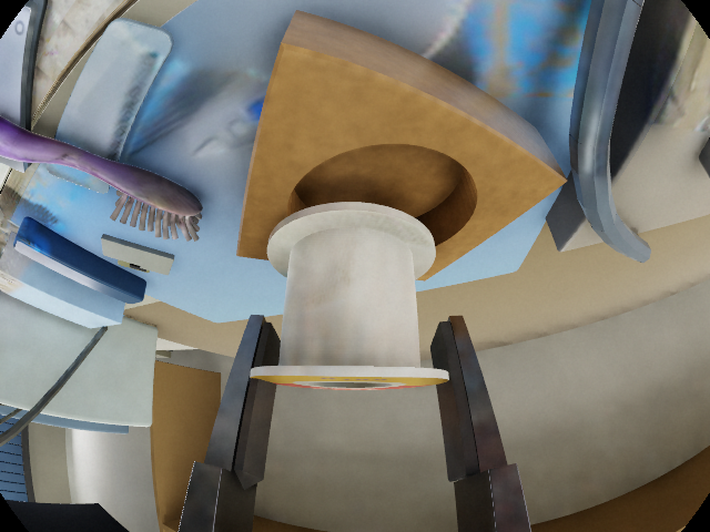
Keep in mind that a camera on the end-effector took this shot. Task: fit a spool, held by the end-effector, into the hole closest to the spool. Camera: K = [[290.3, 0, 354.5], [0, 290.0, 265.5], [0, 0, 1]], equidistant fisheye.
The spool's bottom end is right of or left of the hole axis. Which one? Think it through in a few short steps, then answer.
Leading end at x=351, y=255, hole at x=384, y=217
Gap along the axis ≈ 3.3 mm
Pushed straight in, it lands at x=350, y=245
Its miss has a component of 35.6 px left
Scale that way ≈ 3.52 px/mm
Offset = 35.6 / 3.52 = 10.1 mm
=> left

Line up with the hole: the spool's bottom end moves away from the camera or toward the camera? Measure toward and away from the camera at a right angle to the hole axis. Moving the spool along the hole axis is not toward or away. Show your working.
Leading end at x=351, y=255, hole at x=384, y=217
Gap along the axis ≈ 3.3 mm
Pushed straight in, it lands at x=350, y=245
Its miss has a component of 25.7 px away from the camera
Scale that way ≈ 1.86 px/mm
Offset = 25.7 / 1.86 = 13.8 mm
=> toward

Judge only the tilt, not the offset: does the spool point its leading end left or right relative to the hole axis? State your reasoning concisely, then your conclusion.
Leading end at x=351, y=255
30 mm back along its center line: x=349, y=355
If it were straight, that would be at x=357, y=356
The difference has a component of 7.0 px left
At about 3.8 px/mm, that's 7.0 / 3.8 = 1.8 mm
Its rear end leans asin(1.8 / 30) = 3° that way, so its leading end points right
=> right

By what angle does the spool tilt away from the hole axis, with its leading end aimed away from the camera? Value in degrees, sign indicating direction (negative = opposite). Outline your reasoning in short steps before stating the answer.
If it were straight, the spool would be seen about 62° from end-on
It's seen about 61° from end-on
Its rear end leans 62 - 61 = 1° toward the camera, so its leading end points away from the camera
=> 1
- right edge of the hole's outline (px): x=474, y=211
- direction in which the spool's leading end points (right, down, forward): [0.01, -0.89, 0.46]
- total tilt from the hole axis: 4 degrees
